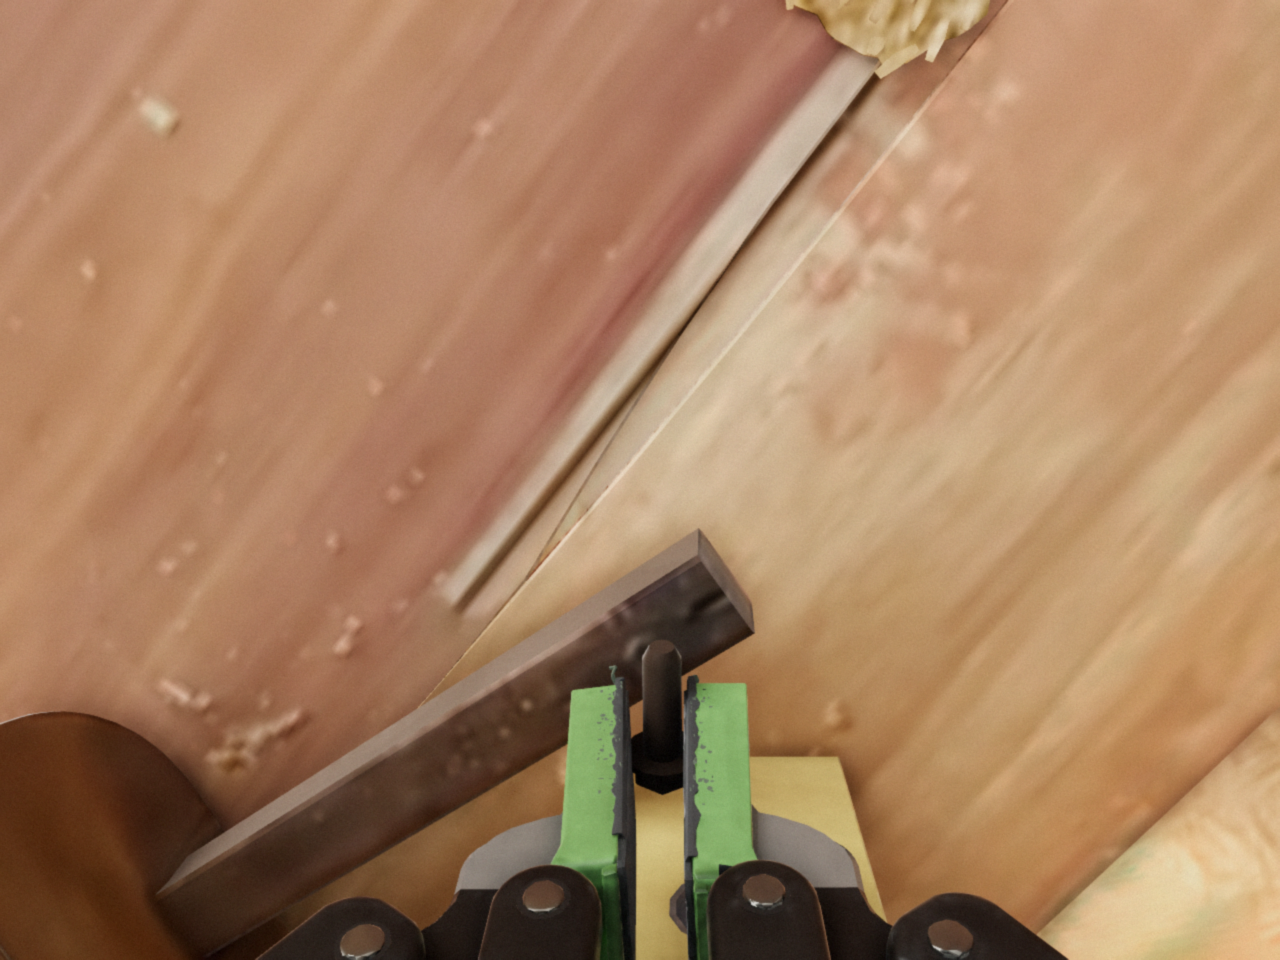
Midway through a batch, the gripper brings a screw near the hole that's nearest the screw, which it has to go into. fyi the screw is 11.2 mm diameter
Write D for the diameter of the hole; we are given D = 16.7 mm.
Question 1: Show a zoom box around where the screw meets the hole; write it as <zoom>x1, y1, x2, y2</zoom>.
<zoom>390, 450, 900, 960</zoom>
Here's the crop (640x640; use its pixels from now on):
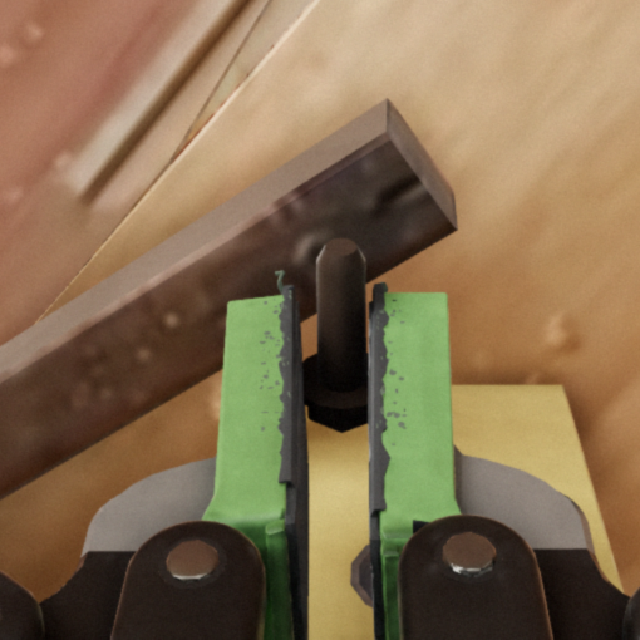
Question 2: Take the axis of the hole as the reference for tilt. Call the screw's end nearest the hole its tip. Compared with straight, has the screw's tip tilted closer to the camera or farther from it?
Farther from the camera.
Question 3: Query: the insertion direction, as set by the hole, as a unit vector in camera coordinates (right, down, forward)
[0.03, 0.97, 0.22]
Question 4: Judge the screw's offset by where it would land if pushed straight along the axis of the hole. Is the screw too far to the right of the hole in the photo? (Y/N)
N
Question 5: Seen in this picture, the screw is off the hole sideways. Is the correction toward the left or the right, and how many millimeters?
Toward the right, 10 mm
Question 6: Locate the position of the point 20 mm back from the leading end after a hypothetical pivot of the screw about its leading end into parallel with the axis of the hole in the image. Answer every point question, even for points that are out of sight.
[339, 250]
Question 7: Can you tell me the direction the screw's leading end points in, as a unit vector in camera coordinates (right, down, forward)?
[0.02, 0.91, 0.40]
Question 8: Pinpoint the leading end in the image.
[342, 409]
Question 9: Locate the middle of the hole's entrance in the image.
[425, 574]
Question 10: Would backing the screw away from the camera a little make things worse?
No
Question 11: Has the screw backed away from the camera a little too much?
No
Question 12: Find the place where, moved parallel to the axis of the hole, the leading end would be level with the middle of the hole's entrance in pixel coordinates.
[346, 585]
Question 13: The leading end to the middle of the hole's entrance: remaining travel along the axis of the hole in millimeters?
24 mm
